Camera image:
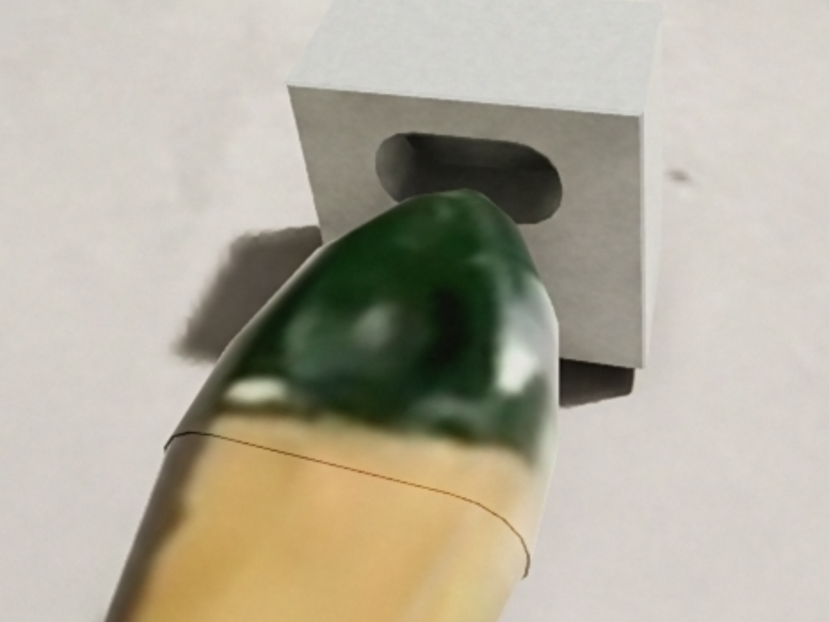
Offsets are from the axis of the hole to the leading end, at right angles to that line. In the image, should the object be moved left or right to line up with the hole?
Left
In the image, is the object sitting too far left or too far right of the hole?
Right
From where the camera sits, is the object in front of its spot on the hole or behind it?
in front
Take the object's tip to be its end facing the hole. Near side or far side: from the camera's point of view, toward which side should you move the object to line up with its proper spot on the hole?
Far side
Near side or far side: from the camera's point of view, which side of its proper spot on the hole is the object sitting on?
Near side
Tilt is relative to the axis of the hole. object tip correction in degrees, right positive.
-4
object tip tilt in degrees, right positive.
4
